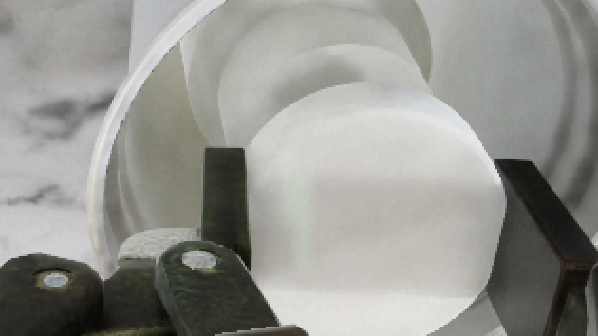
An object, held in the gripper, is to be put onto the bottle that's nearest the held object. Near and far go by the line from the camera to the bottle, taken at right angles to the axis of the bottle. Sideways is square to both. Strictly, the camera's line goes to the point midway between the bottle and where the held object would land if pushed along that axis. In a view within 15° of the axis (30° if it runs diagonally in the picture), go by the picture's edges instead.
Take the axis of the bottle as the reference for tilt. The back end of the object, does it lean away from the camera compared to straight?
No
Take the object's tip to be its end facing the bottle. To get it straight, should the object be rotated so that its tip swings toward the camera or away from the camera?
Toward the camera
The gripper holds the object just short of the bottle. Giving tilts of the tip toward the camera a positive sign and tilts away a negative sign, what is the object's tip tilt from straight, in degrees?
-12°
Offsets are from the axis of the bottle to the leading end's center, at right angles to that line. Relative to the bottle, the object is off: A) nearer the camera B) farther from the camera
B
